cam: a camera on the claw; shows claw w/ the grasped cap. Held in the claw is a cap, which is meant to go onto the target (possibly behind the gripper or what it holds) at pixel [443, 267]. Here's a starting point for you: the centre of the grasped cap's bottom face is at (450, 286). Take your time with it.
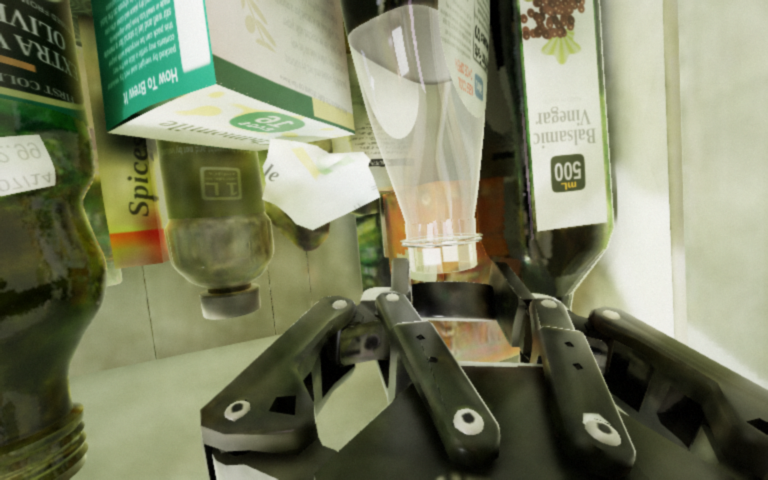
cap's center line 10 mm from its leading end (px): (450, 308)
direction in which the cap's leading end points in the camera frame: [0.02, -0.97, 0.25]
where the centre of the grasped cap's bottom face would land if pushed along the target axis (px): (449, 272)
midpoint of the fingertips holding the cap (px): (447, 278)
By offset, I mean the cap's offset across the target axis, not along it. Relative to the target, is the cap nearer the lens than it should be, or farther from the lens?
Nearer
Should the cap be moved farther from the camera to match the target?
Yes
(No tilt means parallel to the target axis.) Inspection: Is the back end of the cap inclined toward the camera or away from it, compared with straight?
The back end is inclined 20° toward the camera.
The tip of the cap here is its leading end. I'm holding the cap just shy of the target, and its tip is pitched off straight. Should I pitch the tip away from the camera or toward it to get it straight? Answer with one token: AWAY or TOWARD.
TOWARD
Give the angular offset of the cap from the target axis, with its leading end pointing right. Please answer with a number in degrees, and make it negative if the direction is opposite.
+3
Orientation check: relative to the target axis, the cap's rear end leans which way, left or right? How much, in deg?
3° left
